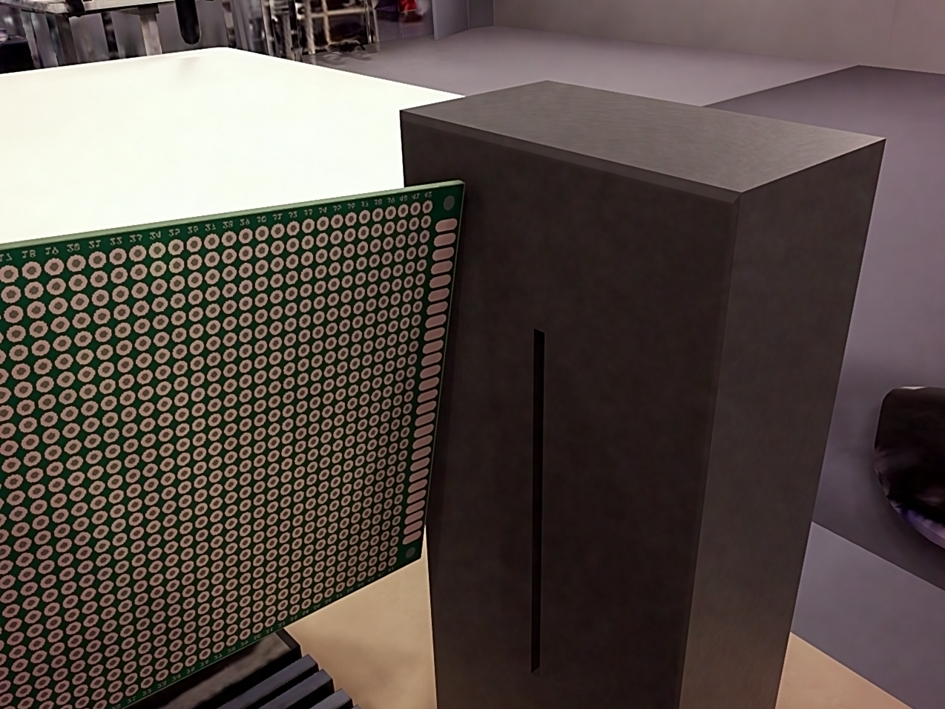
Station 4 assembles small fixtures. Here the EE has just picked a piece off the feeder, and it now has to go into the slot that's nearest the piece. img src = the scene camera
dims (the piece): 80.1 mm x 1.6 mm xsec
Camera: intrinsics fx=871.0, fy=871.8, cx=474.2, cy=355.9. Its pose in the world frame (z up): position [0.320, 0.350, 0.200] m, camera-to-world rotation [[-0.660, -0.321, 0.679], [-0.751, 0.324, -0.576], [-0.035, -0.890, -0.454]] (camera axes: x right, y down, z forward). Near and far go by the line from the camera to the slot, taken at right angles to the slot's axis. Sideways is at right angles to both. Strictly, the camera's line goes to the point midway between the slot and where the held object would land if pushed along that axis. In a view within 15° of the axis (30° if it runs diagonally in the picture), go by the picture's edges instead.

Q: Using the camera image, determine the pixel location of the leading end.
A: [438, 389]

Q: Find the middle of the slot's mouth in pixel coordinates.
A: [537, 523]

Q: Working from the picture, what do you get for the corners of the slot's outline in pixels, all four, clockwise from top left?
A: [533, 328], [544, 333], [539, 680], [531, 673]

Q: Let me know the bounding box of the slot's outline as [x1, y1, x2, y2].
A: [531, 328, 544, 680]

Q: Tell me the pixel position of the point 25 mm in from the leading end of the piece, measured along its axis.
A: [327, 427]

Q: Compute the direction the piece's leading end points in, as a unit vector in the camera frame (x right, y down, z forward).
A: [0.72, -0.23, 0.65]

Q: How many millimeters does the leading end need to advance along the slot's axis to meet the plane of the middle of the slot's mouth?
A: 6 mm

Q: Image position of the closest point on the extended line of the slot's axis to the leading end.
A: [512, 538]

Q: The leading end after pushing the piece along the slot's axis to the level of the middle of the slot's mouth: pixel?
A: [463, 378]

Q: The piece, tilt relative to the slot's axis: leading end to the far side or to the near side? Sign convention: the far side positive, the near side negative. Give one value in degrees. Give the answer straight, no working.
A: 6.2

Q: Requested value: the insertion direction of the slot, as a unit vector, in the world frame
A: [0.00, -1.00, 0.00]

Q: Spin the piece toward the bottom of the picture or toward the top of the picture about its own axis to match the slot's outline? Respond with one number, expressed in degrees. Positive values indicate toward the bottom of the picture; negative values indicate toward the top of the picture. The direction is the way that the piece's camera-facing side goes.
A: -5.0

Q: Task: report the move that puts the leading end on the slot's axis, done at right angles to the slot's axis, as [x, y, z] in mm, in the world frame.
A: [-19.8, 0.0, -23.6]

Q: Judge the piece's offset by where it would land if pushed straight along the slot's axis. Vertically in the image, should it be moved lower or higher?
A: Lower

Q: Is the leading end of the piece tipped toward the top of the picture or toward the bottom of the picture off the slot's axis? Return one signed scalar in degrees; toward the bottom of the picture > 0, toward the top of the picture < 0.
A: 3.3

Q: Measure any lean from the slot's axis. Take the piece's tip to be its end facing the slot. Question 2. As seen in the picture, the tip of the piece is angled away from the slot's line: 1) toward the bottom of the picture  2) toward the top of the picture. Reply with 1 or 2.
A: 1

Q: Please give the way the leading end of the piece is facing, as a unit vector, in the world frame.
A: [0.04, -0.99, -0.11]

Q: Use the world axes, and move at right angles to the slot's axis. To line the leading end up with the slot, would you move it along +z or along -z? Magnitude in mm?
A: 24 mm -z

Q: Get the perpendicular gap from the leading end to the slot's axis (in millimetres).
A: 31
